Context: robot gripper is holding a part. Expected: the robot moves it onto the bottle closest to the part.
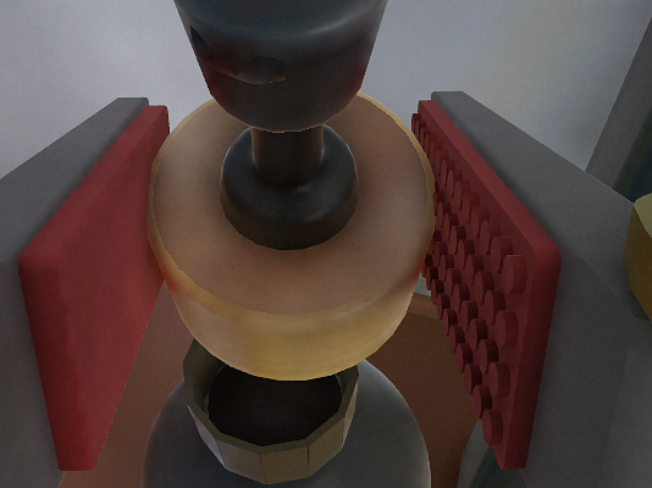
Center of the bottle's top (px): (269, 368)
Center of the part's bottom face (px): (292, 267)
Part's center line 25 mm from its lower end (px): (288, 175)
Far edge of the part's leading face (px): (281, 166)
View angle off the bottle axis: 24.5 deg
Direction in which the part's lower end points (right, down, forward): [0.04, 0.41, 0.91]
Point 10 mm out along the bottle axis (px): (265, 343)
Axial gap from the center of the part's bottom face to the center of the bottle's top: 24 mm
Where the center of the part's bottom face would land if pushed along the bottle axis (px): (296, 338)

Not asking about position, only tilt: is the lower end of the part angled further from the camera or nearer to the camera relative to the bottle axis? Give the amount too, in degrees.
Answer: 6.0 deg further

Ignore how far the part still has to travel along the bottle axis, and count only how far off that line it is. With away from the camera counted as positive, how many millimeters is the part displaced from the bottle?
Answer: 5 mm

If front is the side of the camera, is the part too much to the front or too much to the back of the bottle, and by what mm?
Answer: Too much to the back, 5 mm.
